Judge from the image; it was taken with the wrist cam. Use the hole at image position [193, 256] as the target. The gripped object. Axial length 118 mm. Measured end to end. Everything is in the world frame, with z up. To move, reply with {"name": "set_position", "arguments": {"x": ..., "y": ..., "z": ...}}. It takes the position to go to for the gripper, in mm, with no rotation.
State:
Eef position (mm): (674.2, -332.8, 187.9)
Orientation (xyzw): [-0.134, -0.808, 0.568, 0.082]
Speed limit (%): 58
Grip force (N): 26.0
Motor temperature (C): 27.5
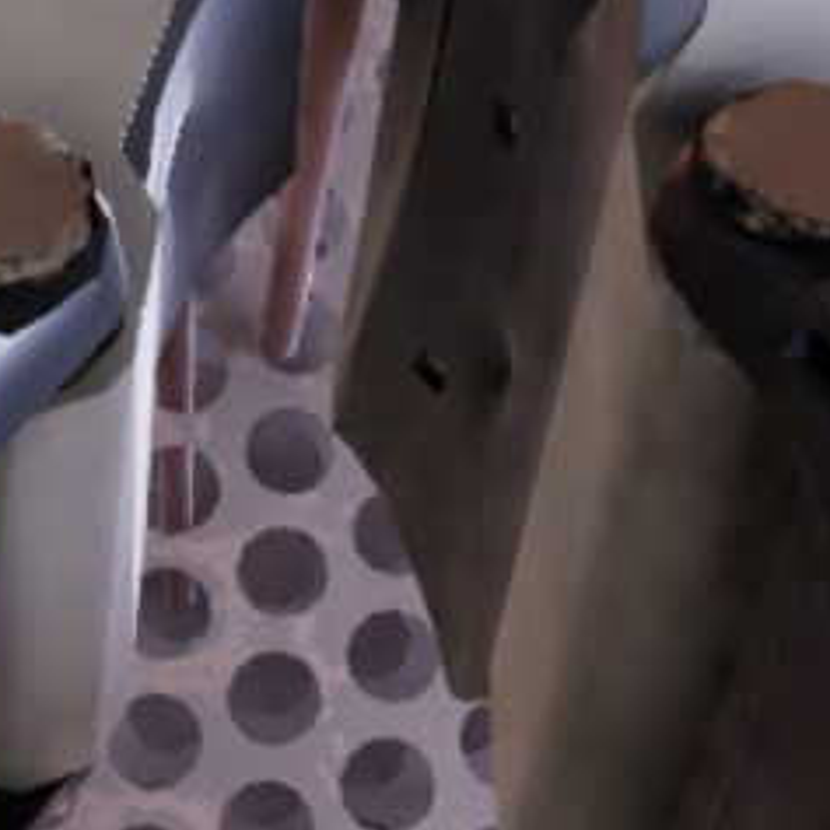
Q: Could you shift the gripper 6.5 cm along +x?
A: {"name": "set_position", "arguments": {"x": 739.2, "y": -332.8, "z": 187.9}}
